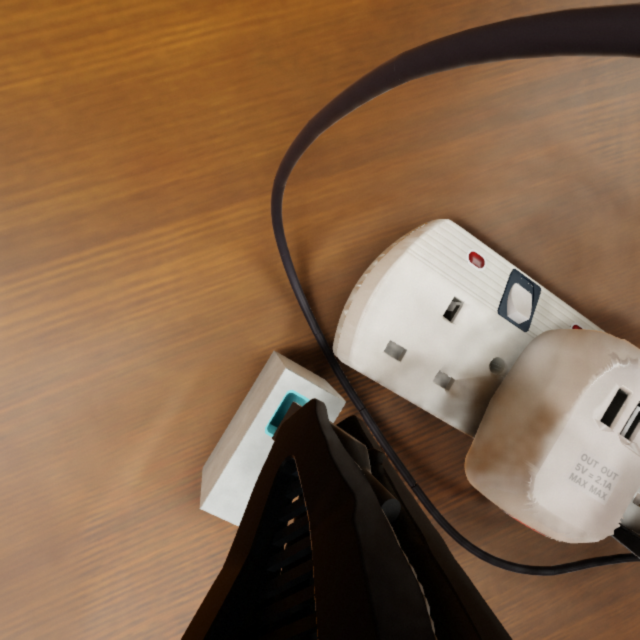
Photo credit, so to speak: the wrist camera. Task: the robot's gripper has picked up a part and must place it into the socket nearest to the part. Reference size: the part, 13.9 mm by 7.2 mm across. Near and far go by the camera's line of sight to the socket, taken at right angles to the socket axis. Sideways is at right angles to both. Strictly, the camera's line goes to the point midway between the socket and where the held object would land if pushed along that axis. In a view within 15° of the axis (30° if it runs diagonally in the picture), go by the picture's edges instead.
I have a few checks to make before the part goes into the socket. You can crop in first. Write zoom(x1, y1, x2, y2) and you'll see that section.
zoom(220, 330, 350, 460)
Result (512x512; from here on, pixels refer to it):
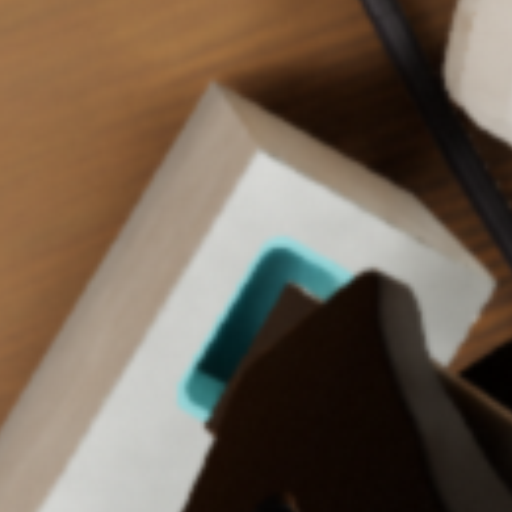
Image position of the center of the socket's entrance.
(266, 340)
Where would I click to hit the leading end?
(269, 366)
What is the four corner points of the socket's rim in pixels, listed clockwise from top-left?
(271, 239), (354, 285), (261, 440), (177, 396)
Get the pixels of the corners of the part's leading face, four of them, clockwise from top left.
(288, 279), (335, 306), (251, 452), (202, 427)
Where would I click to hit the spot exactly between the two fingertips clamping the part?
(397, 362)
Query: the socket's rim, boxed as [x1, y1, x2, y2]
[177, 239, 354, 440]
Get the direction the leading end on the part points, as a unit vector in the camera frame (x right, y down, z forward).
[-0.43, -0.11, 0.90]
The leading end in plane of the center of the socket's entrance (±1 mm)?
No
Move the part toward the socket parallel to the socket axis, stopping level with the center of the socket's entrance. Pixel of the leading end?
(236, 293)
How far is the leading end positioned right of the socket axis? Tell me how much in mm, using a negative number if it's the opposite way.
-1
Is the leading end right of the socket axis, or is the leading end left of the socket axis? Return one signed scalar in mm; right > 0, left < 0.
-1
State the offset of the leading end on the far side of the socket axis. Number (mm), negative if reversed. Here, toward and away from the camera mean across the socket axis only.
-5
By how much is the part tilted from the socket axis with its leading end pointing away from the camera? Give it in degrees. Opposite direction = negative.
-6
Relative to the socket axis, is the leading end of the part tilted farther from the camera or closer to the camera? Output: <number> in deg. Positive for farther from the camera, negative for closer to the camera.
-6
